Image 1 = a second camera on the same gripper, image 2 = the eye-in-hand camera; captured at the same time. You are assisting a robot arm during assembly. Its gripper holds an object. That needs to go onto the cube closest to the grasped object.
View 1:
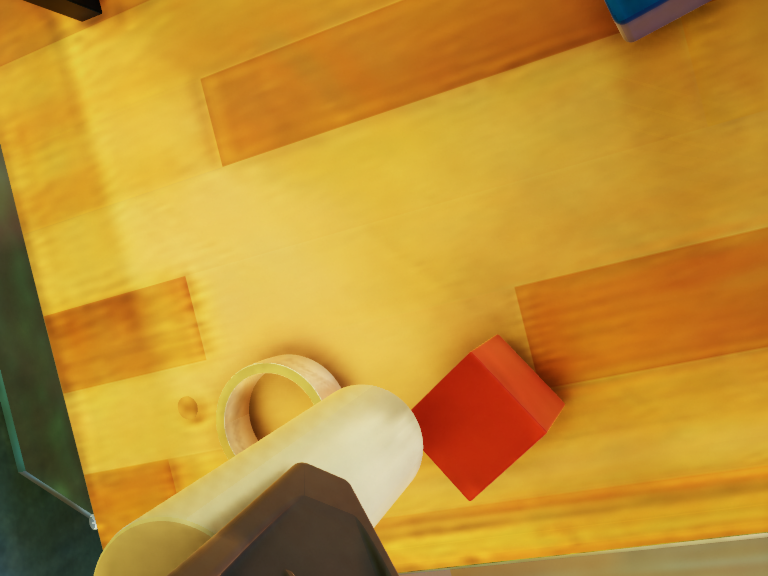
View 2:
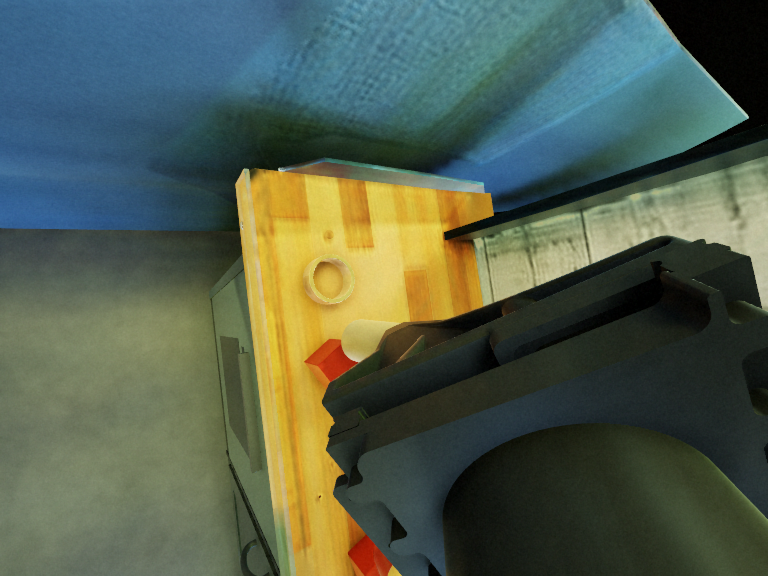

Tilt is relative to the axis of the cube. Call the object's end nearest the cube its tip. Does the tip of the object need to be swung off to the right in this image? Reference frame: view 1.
Yes.

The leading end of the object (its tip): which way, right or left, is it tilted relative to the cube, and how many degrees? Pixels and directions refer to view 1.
Left, 4°

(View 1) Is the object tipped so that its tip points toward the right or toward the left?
Its tip points toward the left.

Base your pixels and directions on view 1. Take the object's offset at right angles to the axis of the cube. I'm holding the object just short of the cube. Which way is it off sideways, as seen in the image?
Left.
